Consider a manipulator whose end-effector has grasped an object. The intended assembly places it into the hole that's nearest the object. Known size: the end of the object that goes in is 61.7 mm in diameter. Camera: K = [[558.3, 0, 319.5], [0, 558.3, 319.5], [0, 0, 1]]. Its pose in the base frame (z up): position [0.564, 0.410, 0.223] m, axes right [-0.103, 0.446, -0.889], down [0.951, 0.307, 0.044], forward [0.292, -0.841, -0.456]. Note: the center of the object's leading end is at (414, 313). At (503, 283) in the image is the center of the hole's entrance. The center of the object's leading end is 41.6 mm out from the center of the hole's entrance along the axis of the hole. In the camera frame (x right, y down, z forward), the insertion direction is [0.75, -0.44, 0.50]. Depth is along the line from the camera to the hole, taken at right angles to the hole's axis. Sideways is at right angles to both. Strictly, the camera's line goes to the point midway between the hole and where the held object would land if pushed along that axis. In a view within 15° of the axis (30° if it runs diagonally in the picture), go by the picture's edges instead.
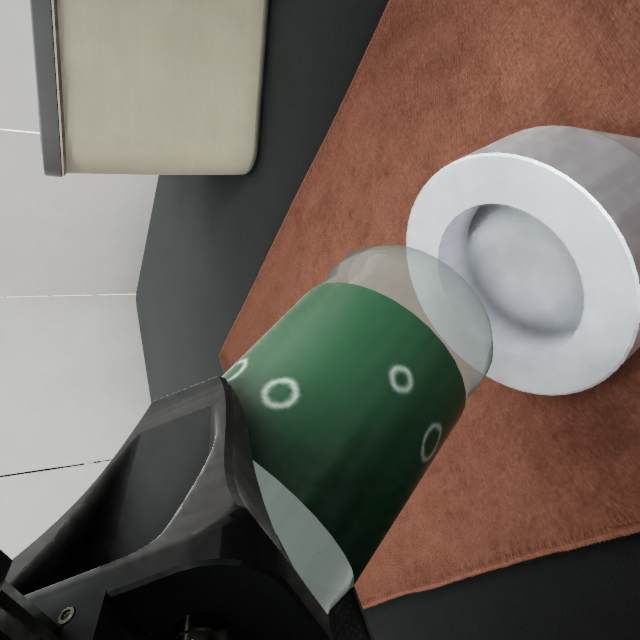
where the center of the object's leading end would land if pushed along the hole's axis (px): (486, 266)
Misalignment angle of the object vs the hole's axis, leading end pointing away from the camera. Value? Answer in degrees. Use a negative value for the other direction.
+1
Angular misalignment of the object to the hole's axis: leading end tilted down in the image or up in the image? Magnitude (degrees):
14° up
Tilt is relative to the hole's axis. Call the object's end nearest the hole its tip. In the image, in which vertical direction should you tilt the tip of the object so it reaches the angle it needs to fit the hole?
Down
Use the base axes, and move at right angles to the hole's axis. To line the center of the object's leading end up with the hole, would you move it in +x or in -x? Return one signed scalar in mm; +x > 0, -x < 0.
+5
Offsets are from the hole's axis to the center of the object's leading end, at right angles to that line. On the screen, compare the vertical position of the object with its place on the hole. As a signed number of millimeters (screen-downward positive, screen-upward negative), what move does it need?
+9 mm
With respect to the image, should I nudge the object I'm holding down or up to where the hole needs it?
down
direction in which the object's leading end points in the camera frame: [0.58, -0.61, 0.53]
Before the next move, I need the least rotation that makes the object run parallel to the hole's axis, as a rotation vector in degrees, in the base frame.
[10, -10, -1]
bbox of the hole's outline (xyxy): [437, 204, 583, 355]
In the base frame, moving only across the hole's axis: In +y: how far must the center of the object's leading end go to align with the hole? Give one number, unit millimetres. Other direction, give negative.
+7
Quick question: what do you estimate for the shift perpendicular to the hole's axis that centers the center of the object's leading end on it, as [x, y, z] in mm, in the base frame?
[4.9, 6.8, -3.5]
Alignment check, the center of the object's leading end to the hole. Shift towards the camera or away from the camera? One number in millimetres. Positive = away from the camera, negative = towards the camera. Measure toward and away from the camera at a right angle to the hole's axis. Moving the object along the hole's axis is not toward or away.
-2
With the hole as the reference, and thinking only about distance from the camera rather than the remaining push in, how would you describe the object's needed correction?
Closer to the camera
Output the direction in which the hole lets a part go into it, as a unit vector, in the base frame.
[-0.35, -0.22, -0.91]
